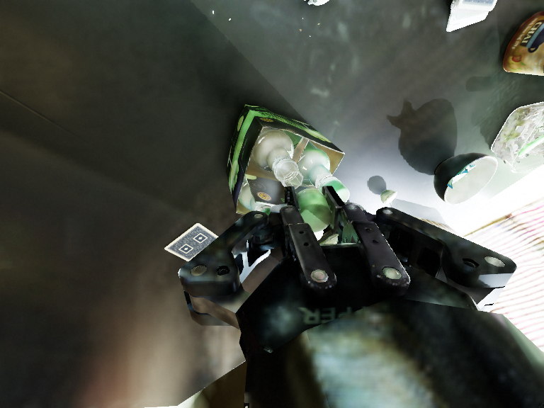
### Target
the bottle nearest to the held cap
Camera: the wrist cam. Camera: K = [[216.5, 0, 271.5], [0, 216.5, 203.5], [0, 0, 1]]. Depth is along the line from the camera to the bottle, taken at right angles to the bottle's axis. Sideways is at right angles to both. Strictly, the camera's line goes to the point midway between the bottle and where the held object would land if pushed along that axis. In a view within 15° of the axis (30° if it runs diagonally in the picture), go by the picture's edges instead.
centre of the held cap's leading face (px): (308, 202)
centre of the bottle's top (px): (293, 180)
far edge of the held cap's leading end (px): (315, 213)
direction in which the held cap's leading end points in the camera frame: [-0.01, -0.52, 0.86]
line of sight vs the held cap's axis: 32°
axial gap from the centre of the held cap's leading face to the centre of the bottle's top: 37.8 mm
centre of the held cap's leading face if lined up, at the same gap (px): (309, 204)
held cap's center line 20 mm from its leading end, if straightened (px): (320, 218)
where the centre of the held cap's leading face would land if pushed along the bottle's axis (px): (292, 178)
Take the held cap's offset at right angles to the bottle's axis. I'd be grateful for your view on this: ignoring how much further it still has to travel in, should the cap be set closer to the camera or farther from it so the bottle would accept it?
farther
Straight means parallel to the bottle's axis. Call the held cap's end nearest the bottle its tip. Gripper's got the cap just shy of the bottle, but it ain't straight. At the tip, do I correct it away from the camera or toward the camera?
Toward
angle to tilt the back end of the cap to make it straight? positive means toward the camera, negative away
-13°
